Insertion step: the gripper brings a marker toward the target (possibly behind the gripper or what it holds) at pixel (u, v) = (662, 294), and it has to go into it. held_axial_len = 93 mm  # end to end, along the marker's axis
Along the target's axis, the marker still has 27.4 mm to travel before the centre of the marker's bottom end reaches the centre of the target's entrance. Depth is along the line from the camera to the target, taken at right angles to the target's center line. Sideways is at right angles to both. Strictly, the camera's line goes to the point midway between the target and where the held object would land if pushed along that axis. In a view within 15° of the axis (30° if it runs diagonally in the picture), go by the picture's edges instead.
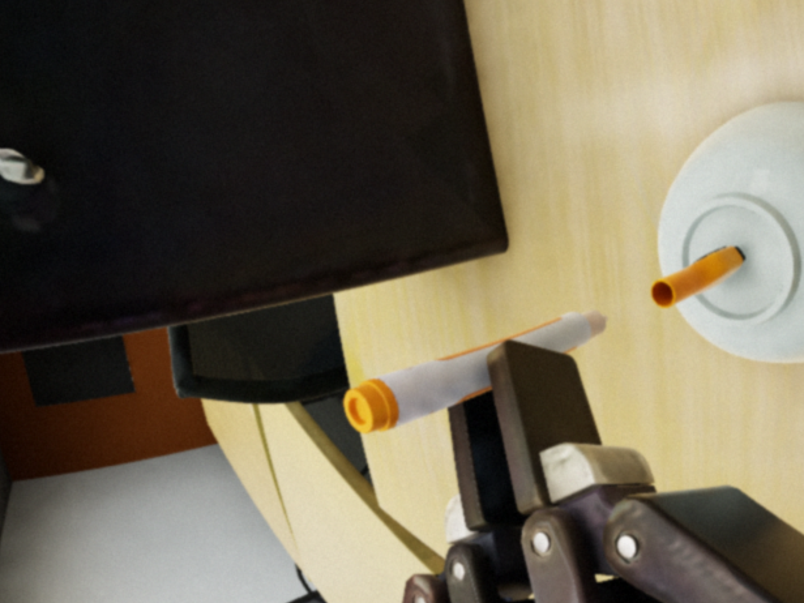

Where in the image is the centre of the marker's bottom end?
[605, 317]
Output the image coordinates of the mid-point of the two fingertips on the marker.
[507, 370]
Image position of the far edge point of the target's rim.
[653, 298]
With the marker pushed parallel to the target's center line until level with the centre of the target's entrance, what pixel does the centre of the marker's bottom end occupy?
[657, 295]
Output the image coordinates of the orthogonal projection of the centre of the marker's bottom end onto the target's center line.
[611, 316]
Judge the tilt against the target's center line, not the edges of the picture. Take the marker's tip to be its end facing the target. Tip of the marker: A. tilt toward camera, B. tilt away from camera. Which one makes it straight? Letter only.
A
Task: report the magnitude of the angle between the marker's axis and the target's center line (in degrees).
14
